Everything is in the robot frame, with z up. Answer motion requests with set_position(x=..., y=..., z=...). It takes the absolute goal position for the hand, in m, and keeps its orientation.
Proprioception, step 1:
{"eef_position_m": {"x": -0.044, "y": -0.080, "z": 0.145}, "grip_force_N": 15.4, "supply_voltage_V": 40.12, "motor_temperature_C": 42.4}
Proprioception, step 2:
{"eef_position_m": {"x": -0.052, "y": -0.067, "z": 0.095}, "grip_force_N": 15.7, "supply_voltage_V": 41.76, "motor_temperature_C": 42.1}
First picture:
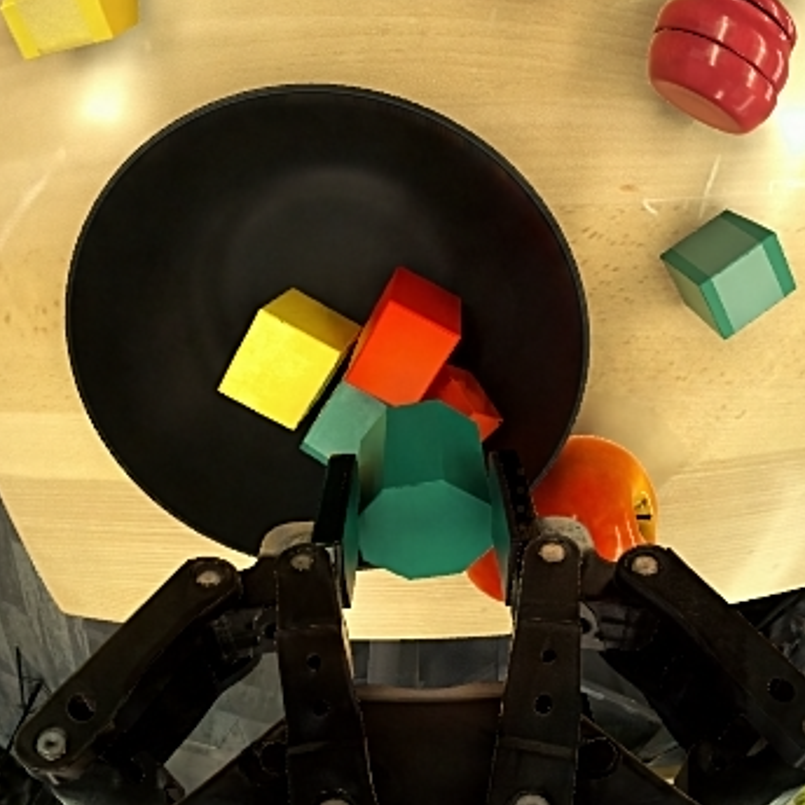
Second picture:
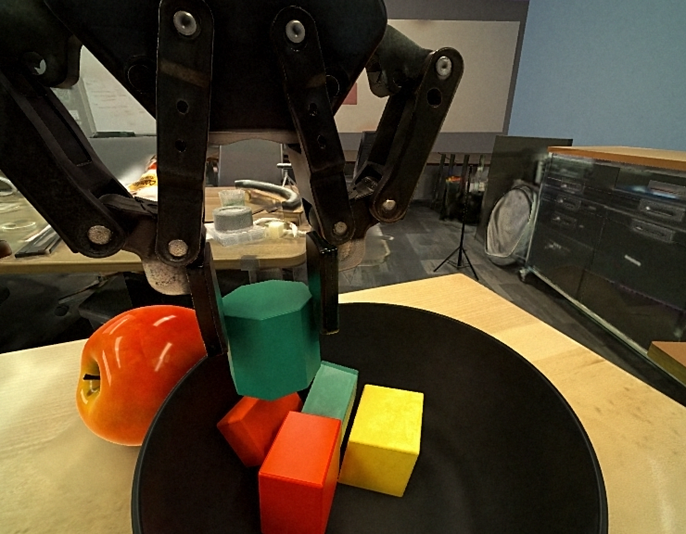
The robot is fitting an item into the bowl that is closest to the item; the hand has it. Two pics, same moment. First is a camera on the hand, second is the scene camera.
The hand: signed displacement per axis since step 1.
{"x": -0.008, "y": 0.013, "z": -0.050}
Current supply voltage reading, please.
41.76 V
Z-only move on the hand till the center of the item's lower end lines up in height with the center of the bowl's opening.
set_position(x=-0.052, y=-0.067, z=0.091)
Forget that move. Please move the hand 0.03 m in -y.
set_position(x=-0.052, y=-0.097, z=0.095)
